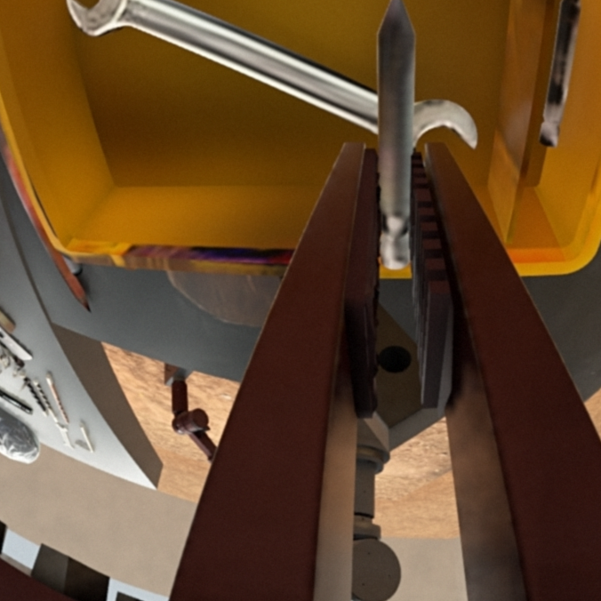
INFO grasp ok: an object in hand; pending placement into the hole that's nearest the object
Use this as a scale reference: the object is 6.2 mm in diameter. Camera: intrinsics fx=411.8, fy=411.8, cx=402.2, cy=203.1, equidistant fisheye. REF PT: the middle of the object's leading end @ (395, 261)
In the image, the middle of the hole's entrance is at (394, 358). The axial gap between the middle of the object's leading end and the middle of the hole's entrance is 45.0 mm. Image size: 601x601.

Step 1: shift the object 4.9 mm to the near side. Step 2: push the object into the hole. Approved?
No. That move goes the wrong way. Tilt the object's rear end 3° to the near side, pivoting on its leading end. Shift the object 4.9 mm to the far side. Then slide it straight in.
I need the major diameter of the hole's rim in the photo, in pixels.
33
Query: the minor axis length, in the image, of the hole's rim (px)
27
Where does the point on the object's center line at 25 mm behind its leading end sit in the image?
(395, 154)
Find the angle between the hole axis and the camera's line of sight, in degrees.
34
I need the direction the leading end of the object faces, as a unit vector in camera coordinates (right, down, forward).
[-0.01, 0.85, 0.52]
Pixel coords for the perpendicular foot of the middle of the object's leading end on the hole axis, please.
(395, 246)
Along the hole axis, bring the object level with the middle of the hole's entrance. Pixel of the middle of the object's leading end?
(395, 372)
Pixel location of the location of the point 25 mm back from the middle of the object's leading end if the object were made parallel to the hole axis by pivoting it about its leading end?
(395, 158)
